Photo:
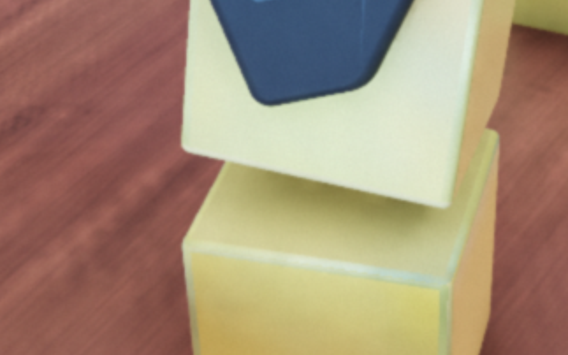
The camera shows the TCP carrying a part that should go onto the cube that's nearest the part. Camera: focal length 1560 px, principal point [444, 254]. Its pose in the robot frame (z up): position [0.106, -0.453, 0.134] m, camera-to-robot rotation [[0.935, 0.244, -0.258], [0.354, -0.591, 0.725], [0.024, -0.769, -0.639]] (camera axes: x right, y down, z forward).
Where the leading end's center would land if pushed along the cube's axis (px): [350, 168]

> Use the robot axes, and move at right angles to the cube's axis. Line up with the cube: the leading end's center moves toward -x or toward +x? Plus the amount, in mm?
0.9 mm +x

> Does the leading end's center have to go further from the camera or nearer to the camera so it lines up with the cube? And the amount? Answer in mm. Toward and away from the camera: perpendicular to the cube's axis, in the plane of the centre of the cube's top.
2.6 mm nearer

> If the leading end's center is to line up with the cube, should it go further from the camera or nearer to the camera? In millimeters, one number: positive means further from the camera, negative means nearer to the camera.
-2.6

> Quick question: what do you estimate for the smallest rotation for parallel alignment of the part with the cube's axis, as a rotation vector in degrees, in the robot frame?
[12, -3, 0]
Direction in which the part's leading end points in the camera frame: [-0.14, 0.86, 0.49]

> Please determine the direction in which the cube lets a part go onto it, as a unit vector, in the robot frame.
[0.00, 0.00, -1.00]

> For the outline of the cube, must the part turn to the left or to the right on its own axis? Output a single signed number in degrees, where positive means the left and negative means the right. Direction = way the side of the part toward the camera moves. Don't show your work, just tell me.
-0.7
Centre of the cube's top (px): [348, 182]
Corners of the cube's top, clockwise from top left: [256, 93], [502, 126], [454, 285], [177, 243]

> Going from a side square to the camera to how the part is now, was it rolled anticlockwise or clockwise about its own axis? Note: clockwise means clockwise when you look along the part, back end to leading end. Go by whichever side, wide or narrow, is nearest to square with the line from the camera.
Clockwise
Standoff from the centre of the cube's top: 6.0 mm
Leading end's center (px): [349, 124]
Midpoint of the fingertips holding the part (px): [360, 32]

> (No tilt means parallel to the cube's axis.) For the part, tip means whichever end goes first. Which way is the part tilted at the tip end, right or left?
Left

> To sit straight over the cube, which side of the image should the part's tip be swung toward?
Right

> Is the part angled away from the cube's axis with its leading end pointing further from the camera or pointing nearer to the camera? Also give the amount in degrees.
9.5° nearer

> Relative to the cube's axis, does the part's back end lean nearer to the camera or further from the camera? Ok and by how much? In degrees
9.5° further
